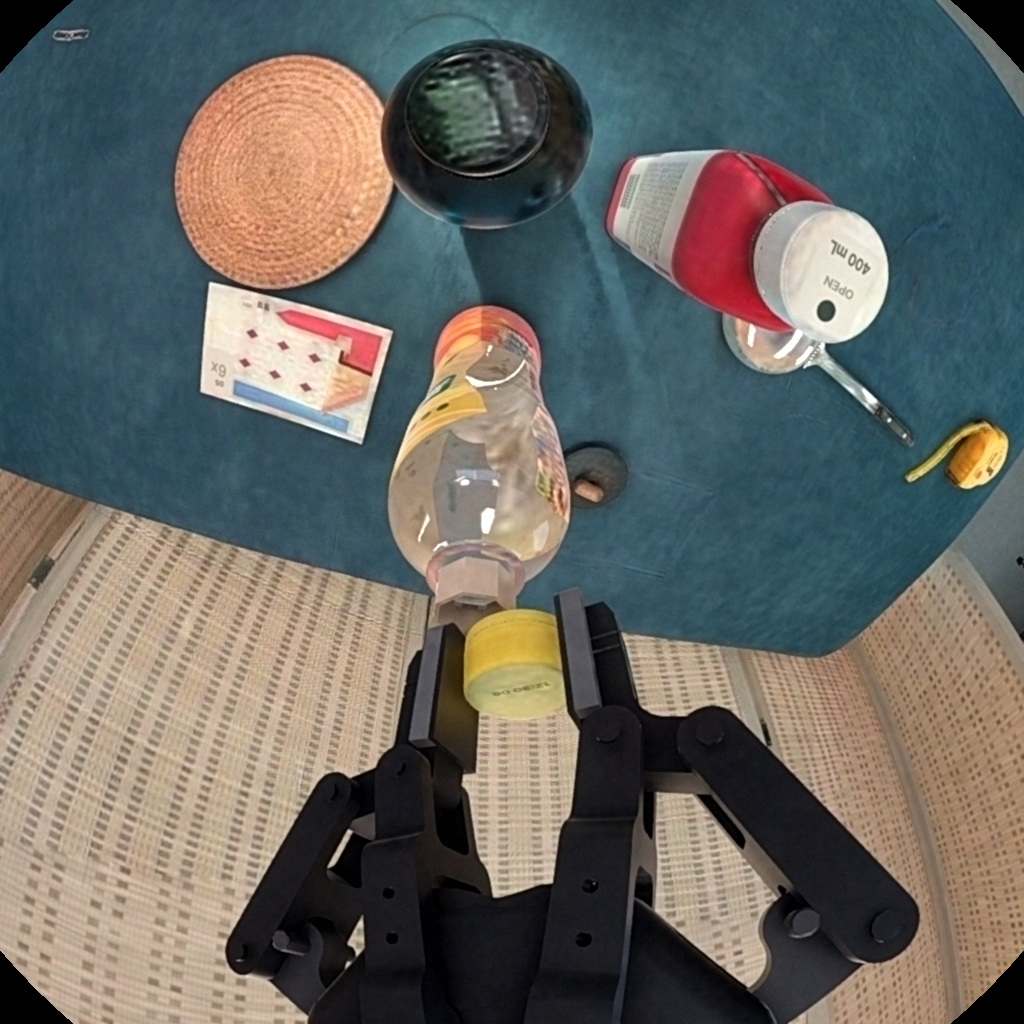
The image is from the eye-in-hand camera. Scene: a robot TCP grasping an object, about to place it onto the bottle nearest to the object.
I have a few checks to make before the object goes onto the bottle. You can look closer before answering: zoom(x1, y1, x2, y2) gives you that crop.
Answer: zoom(390, 540, 690, 840)
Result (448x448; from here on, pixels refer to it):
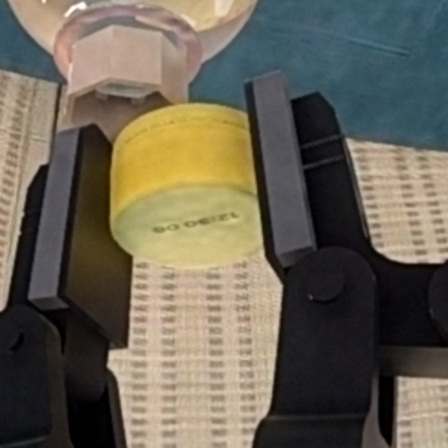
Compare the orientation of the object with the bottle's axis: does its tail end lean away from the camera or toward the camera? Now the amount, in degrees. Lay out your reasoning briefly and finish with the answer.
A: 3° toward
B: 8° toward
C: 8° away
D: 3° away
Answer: Leading end at x=193, y=154
10 mm back along its center line: x=195, y=198
If it were straight, that would be at x=194, y=200
The difference has a component of 1.6 px toward the camera
At about 2.72 px/mm, that's 1.6 / 2.72 = 0.6 mm
Its tail end leans asin(0.6 / 10) = 3° that way, so its leading end points away from the camera
So: A
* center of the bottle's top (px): x=124, y=117
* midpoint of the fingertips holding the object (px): x=186, y=158
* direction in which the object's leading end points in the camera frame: [-0.03, -0.60, 0.80]
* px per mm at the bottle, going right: 5.1
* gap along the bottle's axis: 8.8 mm
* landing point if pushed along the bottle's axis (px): x=192, y=117
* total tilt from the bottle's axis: 3°
